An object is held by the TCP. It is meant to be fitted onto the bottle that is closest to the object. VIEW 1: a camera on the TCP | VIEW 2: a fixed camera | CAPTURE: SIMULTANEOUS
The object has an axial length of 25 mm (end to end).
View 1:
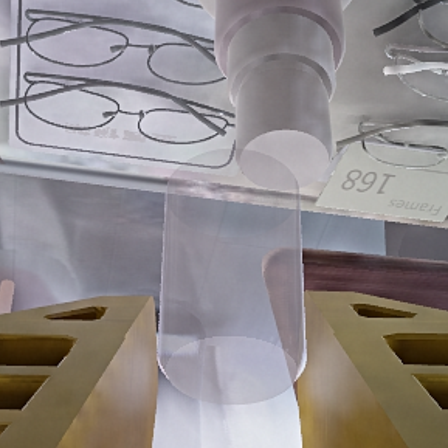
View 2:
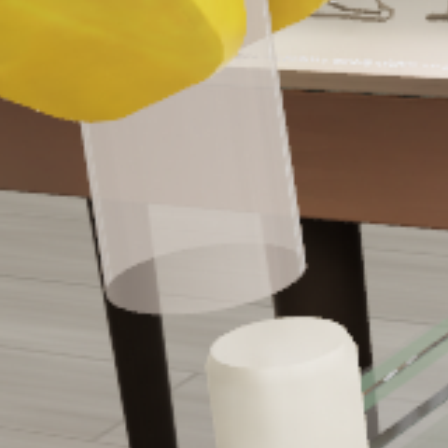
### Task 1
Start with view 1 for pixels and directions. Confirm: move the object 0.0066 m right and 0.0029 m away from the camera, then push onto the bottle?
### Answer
Yes. It's already straight, so go ahead.
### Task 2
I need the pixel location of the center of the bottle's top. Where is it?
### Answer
x=284, y=161
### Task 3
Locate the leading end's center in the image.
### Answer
x=232, y=195
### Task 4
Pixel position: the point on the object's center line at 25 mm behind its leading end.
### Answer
x=231, y=371
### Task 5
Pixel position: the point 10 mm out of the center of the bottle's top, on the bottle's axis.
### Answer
x=286, y=220
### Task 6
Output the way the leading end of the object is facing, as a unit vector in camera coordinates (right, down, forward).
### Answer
[0.05, -0.76, 0.65]
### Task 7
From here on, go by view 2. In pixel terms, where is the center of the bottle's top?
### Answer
x=279, y=342
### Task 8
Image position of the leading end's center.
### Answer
x=205, y=277
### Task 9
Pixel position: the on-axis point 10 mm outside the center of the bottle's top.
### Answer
x=264, y=229
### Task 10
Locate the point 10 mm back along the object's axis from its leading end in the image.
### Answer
x=188, y=159
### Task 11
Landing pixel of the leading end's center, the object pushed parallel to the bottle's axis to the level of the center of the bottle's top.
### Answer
x=218, y=371
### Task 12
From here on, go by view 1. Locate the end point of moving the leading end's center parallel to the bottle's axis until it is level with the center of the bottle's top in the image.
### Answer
x=232, y=147
